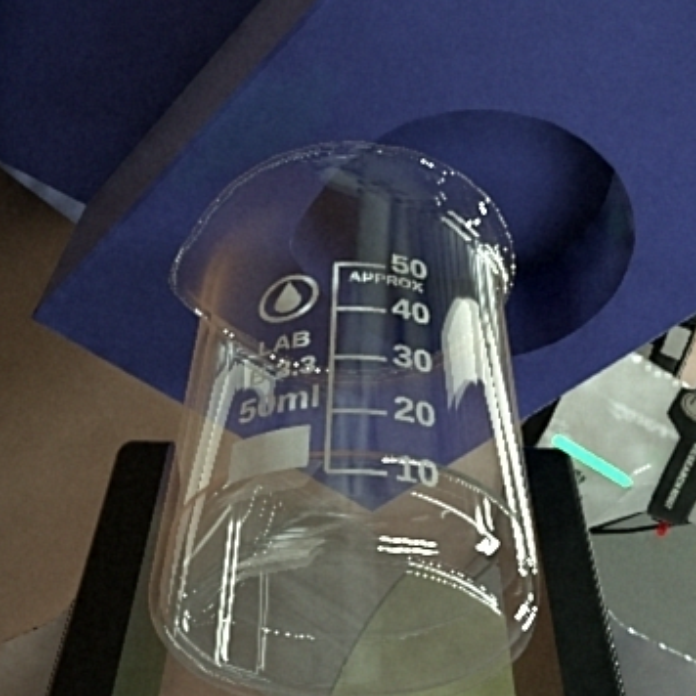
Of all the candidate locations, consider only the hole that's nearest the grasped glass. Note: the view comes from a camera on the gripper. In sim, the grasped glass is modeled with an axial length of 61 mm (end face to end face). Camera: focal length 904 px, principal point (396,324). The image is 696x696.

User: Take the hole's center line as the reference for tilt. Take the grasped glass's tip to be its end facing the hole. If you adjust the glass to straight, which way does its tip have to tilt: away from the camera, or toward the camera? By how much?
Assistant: Away from the camera, 2 degrees
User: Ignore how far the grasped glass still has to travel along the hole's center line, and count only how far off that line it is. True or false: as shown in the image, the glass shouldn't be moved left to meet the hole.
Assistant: True
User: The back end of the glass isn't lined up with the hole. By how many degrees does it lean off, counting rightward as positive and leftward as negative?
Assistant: +3°
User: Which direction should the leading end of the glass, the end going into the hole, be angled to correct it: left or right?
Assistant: right
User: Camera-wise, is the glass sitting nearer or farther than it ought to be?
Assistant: farther
